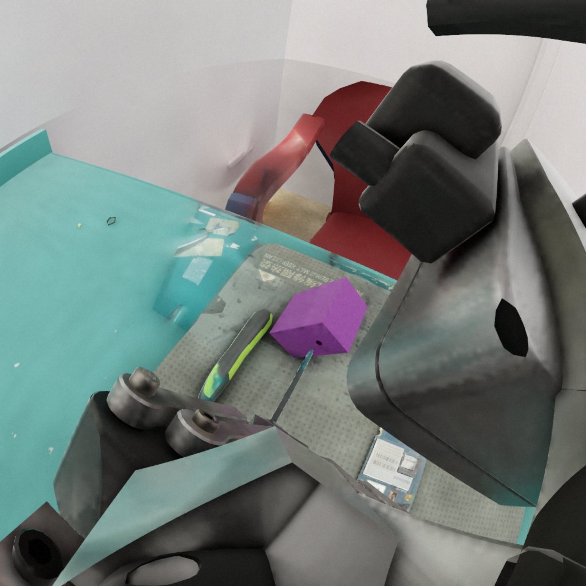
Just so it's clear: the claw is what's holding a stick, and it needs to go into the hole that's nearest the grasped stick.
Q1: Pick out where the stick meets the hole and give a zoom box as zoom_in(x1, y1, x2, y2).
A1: zoom_in(260, 310, 360, 410)
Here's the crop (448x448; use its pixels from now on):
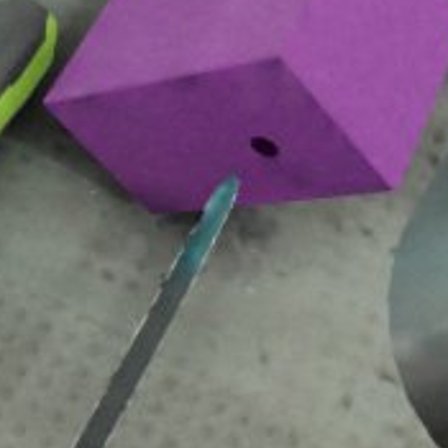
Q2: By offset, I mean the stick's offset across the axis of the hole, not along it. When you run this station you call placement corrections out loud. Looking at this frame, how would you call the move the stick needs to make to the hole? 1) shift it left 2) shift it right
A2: 2
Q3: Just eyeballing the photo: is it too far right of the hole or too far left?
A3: It's too far left.
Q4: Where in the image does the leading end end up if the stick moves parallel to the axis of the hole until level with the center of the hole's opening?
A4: (250, 147)
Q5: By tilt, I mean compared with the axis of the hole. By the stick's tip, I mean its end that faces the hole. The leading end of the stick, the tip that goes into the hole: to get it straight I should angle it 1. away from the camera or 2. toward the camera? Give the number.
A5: 2
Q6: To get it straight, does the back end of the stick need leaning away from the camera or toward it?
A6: Away from the camera
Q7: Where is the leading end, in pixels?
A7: (233, 179)
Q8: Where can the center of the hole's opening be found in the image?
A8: (264, 146)
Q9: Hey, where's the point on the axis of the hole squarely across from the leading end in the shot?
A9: (247, 179)
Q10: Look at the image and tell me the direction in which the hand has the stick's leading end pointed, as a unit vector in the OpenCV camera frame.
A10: [0.40, -0.55, 0.73]
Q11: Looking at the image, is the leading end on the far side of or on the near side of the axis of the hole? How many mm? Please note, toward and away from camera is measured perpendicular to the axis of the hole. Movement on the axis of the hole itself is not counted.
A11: Far side, 2.1 mm
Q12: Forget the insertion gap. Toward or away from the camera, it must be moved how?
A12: Toward the camera
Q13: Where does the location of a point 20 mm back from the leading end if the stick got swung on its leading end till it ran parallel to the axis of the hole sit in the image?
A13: (176, 285)
